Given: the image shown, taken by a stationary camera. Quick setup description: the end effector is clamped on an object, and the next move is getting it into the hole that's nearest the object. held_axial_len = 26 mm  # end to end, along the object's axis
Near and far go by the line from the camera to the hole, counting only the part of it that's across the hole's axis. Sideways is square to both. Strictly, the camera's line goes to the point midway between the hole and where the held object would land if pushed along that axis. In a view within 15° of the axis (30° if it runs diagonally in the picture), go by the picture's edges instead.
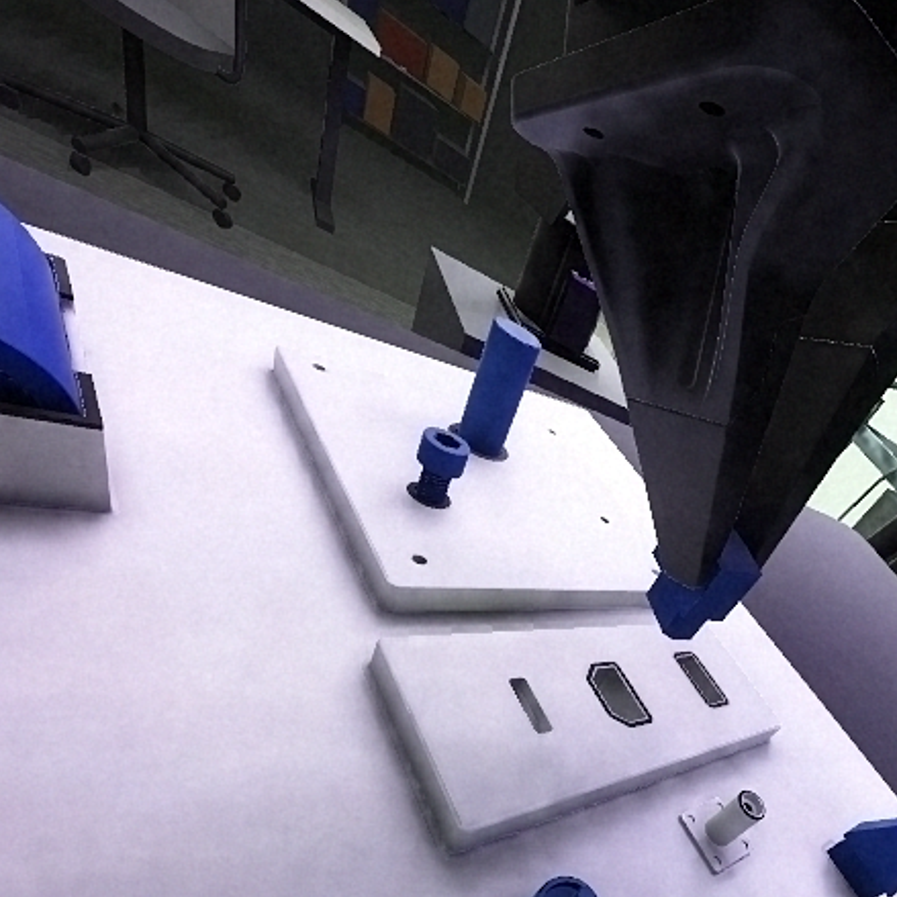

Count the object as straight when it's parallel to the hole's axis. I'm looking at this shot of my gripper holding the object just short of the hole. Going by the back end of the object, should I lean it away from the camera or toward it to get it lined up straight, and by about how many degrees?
Away from the camera, 7°
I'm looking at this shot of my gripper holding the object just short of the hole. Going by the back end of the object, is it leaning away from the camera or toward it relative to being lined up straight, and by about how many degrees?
Toward the camera, 7°
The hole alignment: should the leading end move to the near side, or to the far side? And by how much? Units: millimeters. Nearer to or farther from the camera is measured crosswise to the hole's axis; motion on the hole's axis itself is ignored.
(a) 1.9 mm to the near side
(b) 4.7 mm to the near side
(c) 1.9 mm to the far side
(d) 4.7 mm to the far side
b
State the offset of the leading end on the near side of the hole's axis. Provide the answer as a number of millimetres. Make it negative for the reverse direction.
-4.7
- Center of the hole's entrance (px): (616, 693)
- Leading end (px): (666, 614)
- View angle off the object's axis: 53°
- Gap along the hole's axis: 27.0 mm
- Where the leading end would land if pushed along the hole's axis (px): (617, 681)
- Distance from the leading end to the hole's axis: 5.1 mm
